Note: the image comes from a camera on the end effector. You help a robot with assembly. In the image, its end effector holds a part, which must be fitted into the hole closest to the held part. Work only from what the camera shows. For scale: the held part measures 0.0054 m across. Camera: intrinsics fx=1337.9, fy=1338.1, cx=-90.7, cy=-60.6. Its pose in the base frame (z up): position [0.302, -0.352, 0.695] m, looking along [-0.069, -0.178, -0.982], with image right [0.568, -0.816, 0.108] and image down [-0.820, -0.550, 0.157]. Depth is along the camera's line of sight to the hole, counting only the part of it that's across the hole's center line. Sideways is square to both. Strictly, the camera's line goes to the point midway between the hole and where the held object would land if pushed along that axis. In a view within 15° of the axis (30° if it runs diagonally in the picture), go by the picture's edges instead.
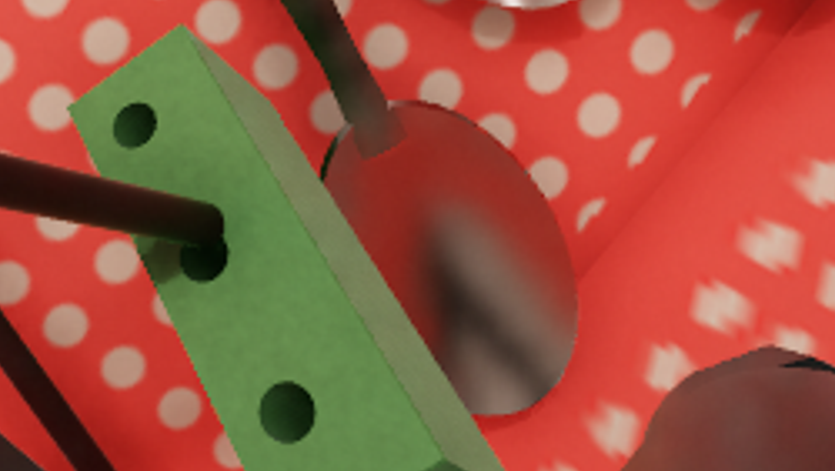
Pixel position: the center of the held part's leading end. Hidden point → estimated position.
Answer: (205, 225)

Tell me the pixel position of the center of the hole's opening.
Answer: (203, 255)

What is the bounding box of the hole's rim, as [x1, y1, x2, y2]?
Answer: [179, 229, 228, 282]

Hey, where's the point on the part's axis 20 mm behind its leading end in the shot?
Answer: (106, 203)

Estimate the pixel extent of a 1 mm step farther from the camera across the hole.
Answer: 7.7

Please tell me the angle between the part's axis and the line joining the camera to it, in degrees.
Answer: 32

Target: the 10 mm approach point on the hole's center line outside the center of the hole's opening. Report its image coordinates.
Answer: (162, 229)

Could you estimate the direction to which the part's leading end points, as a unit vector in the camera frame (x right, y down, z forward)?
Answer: [0.68, 0.26, 0.68]

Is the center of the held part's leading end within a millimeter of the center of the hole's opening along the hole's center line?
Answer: yes

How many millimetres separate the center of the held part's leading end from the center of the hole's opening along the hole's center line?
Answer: 1 mm

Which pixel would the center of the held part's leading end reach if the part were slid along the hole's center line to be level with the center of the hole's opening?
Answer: (208, 227)

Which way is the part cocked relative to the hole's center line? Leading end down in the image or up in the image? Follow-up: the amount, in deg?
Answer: 12° up

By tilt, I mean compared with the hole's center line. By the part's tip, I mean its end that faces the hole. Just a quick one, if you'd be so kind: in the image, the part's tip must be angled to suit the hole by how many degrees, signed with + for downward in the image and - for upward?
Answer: +12°

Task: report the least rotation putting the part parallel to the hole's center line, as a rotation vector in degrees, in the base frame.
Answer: [-3, 6, -10]

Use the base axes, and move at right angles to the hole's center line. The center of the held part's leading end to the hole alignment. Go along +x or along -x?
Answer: -x

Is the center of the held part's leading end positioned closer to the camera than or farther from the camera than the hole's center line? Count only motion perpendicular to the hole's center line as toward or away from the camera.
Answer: farther

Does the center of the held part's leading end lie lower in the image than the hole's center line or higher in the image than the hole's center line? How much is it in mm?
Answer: 3 mm higher

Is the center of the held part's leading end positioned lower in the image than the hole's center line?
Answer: no

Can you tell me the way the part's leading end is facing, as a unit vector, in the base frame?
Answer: [0.13, -0.82, -0.55]

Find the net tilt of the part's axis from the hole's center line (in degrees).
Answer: 12
